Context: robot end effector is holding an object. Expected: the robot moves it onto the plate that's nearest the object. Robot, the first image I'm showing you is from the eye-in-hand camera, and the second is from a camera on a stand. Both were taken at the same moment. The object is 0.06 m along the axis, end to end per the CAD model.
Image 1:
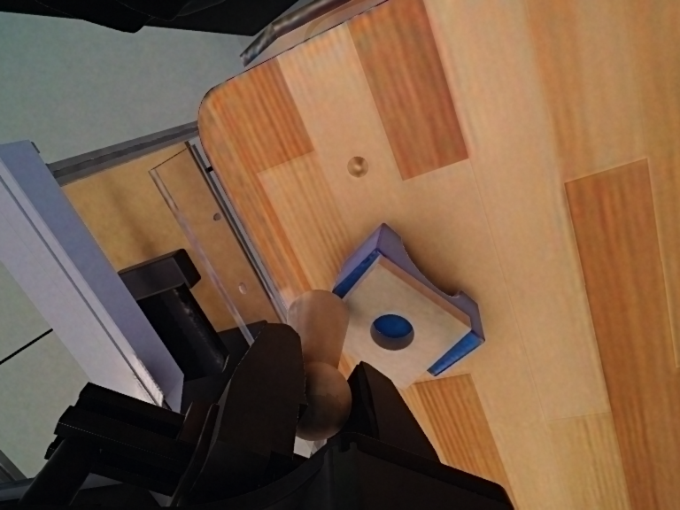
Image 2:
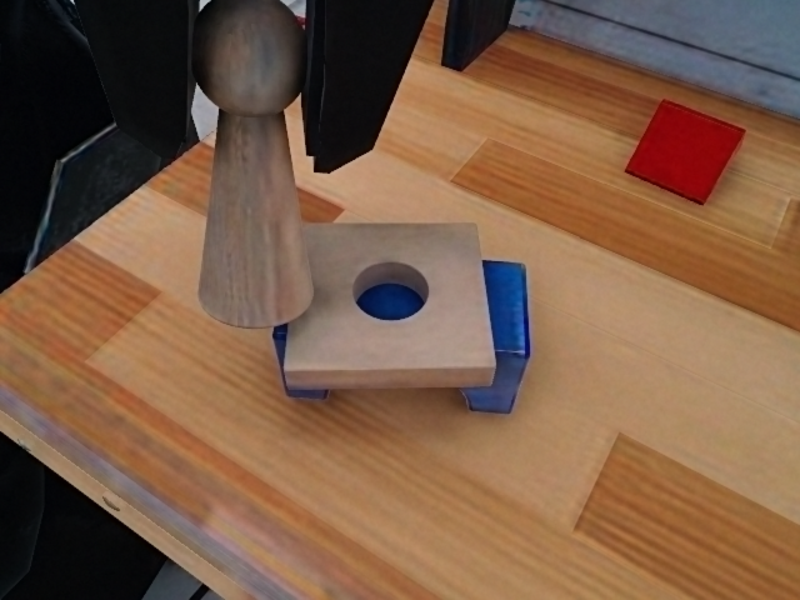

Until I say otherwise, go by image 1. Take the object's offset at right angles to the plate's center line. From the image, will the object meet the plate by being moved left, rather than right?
No

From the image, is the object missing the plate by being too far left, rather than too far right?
Yes

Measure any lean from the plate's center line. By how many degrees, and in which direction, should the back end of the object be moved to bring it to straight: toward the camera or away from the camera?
11°, away from the camera

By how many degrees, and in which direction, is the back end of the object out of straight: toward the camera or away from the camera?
11°, toward the camera

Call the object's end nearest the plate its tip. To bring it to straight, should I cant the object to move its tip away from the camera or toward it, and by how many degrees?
Tip toward the camera, 11°

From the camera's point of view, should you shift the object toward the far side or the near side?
The far side

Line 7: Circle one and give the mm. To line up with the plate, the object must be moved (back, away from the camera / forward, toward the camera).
Back, away from the camera, 3.6 mm

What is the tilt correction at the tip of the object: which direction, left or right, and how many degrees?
Right, 10°
